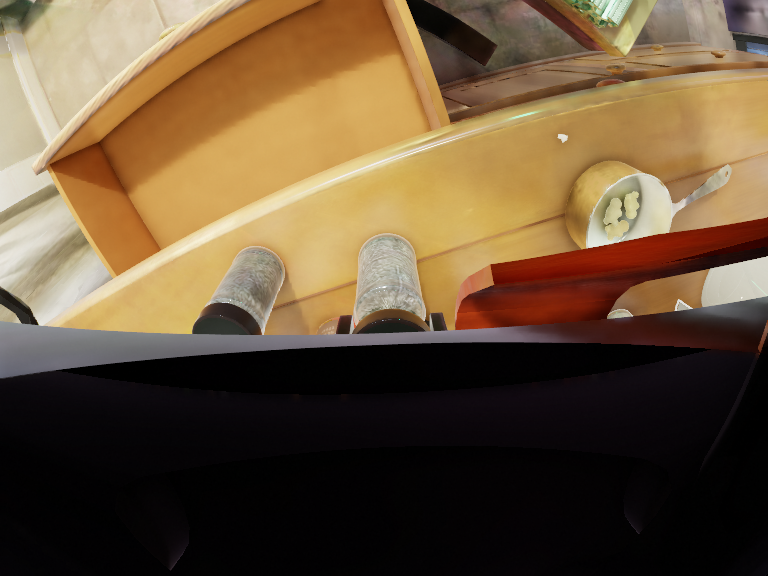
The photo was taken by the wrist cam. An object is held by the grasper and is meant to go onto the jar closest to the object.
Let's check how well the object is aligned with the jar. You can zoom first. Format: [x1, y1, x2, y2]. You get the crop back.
[290, 260, 460, 430]
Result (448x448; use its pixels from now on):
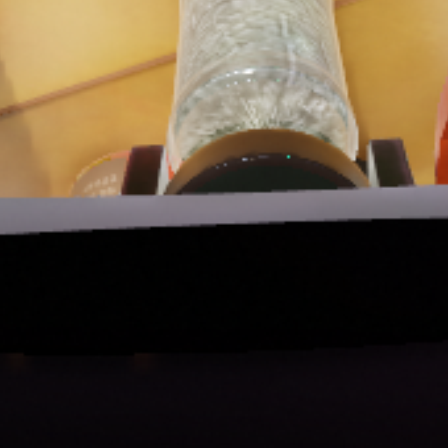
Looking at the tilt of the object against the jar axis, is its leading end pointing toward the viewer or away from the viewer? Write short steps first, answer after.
Leading end at [268, 229]
10 mm back along its center line: [269, 254]
If it were straight, that would be at [270, 264]
The difference has a component of 8.9 px toward the viewer
At about 3.65 px/mm, that's 8.9 / 3.65 = 2.4 mm
Its back end leans asin(2.4 / 10) = 14° that way, so its leading end points away from the viewer
Answer: Away
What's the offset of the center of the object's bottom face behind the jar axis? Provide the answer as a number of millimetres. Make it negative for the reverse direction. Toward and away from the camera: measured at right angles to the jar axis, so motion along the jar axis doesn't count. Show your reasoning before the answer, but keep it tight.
Leading end at [268, 229], jar at [262, 150]
Gap along the axis ≈ 31.3 mm
Pushed straight on, it lands at [264, 134]
Its miss has a component of 16.3 px toward the viewer
Scale that way ≈ 3.45 px/mm
Offset = 16.3 / 3.45 = 4.7 mm
Answer: -4.7
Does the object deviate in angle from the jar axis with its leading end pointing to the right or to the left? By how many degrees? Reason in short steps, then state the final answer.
Leading end at [268, 229]
10 mm back along its center line: [269, 254]
If it were straight, that would be at [270, 264]
The difference has a component of 1.0 px to the left
At about 5.22 px/mm, that's 1.0 / 5.22 = 0.2 mm
Its back end leans asin(0.2 / 10) = 1° that way, so its leading end points to the right
Answer: 1° right
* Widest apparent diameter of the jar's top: 189 px
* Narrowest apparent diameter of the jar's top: 147 px
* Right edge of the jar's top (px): [358, 145]
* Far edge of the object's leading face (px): [272, 321]
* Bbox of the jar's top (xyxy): [167, 72, 356, 220]
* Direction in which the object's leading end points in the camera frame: [0.01, -0.34, 0.94]
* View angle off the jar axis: 39°
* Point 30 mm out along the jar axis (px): [267, 241]
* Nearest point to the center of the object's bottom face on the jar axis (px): [267, 246]
